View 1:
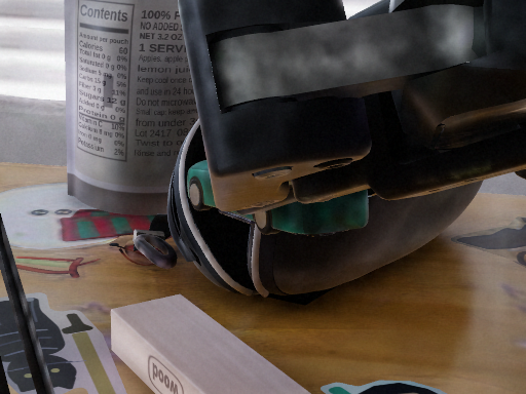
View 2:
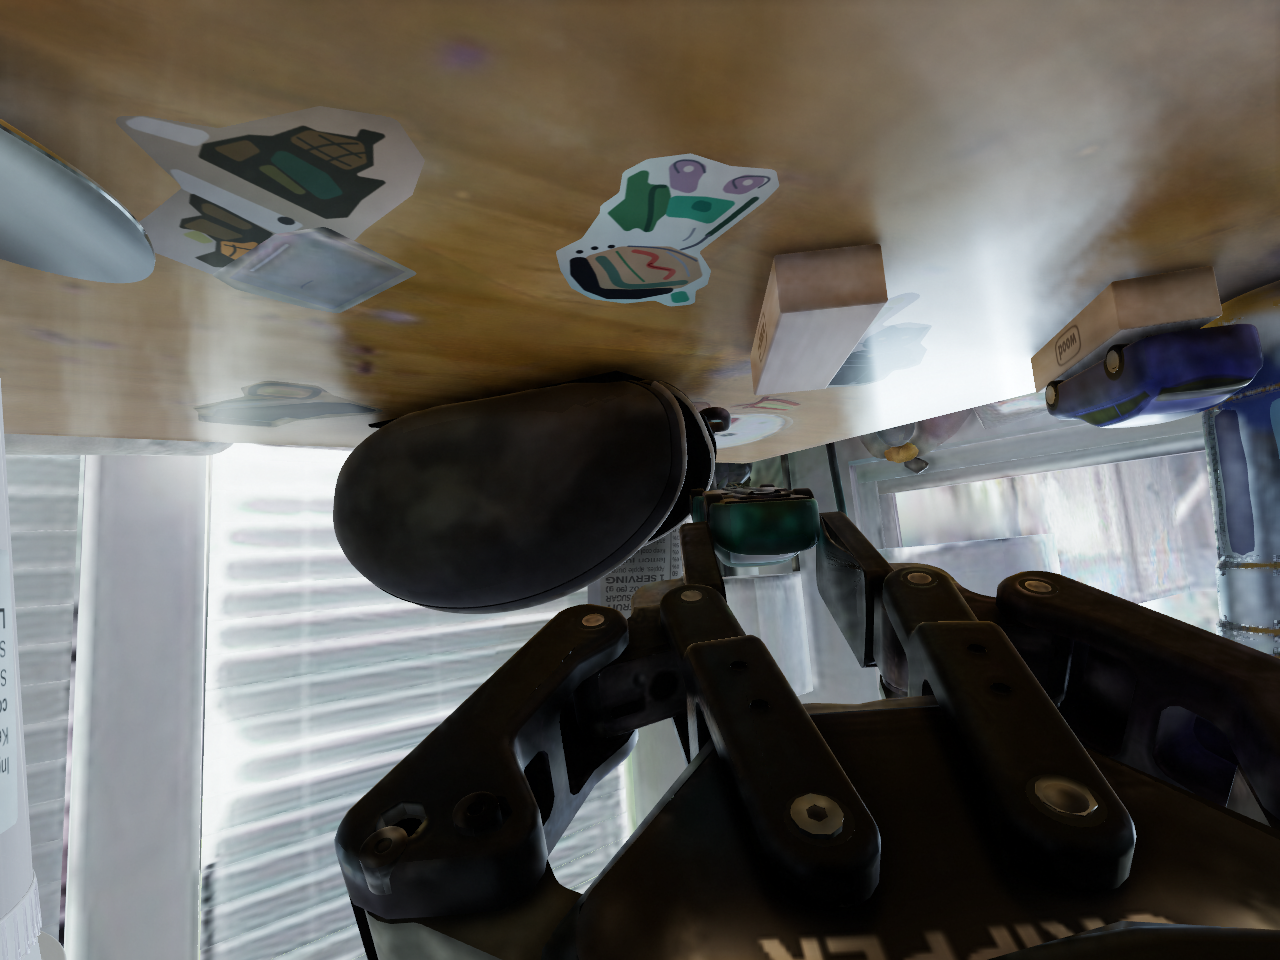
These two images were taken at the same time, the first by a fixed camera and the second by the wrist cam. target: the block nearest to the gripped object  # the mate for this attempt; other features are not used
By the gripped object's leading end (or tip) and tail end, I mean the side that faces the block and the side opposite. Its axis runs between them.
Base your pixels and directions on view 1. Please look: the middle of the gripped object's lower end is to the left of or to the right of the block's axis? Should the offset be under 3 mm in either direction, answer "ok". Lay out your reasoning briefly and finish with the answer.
Leading end at [270, 217], block at [204, 348]
Gap along the axis ≈ 35.2 mm
Pushed straight on, it lands at [266, 330]
Its miss has a component of 61.6 px right
Scale that way ≈ 3.48 px/mm
Offset = 61.6 / 3.48 = 17.7 mm
So: Right
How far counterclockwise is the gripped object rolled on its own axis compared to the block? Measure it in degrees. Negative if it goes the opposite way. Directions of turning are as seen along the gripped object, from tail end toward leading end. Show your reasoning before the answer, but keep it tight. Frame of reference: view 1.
Across its leading end, its midline runs from [227, 223] to [311, 212]
Matched to the block, that would run from [230, 224] to [308, 211]
So it's rolled about 5° clockwise
So: -5
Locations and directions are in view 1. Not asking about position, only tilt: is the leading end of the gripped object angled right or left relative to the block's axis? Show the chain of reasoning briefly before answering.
Leading end at [270, 217]
10 mm back along its center line: [269, 182]
If it were straight, that would be at [271, 183]
The difference has a component of 2.2 px left
At about 3.57 px/mm, that's 2.2 / 3.57 = 0.6 mm
Its tail end leans asin(0.6 / 10) = 3° that way, so its leading end points right
So: Right
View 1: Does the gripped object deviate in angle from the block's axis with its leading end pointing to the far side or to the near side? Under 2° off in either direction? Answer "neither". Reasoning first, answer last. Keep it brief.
If it were straight, the gripped object would be seen about 71° from end-on
It's seen about 79° from end-on
Its tail end leans 79 - 71 = 8° to the far side, so its leading end points to the near side
So: Near side
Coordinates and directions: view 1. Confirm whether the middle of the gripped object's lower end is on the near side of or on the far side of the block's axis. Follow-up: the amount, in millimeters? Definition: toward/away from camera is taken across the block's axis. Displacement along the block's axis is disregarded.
Far side, 12.2 mm
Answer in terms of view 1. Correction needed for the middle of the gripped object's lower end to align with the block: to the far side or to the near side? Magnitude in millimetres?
Near side, 12.2 mm
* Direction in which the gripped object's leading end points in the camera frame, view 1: [0.04, 0.98, 0.18]
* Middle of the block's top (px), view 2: [807, 358]
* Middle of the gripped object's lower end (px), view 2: [743, 487]
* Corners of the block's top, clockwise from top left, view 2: [779, 312], [890, 301], [827, 389], [752, 396]
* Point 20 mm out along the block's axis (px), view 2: [815, 427]
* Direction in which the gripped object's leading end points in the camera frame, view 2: [-0.07, -1.00, -0.01]
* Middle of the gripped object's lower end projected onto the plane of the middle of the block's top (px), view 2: [731, 367]
